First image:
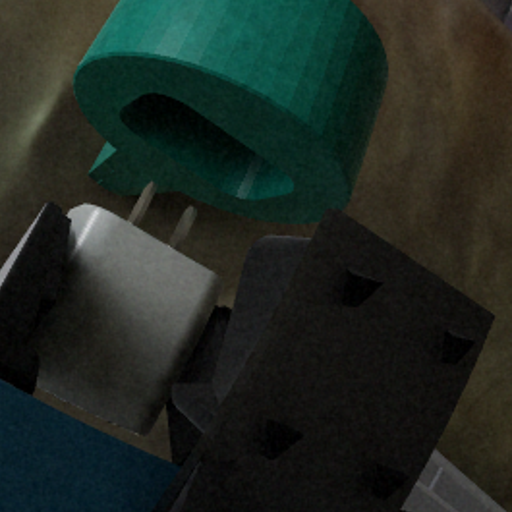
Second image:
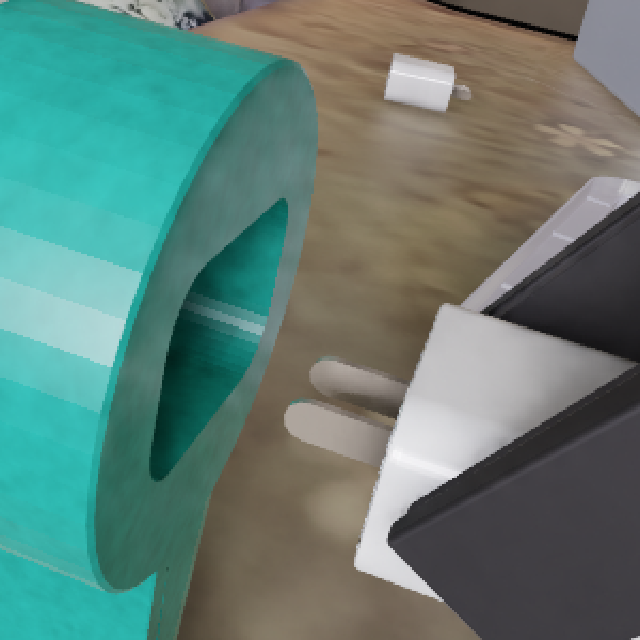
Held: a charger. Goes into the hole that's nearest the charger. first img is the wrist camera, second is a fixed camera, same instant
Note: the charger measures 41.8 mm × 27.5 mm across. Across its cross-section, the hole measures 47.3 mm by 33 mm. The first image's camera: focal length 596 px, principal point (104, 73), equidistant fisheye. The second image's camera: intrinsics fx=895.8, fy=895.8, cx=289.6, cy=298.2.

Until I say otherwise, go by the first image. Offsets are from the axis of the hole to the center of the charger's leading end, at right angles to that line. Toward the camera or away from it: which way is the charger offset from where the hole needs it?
Away
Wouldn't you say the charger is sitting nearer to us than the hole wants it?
No
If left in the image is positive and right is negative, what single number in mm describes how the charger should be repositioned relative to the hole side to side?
-2 mm
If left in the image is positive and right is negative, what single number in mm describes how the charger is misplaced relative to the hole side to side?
+2 mm
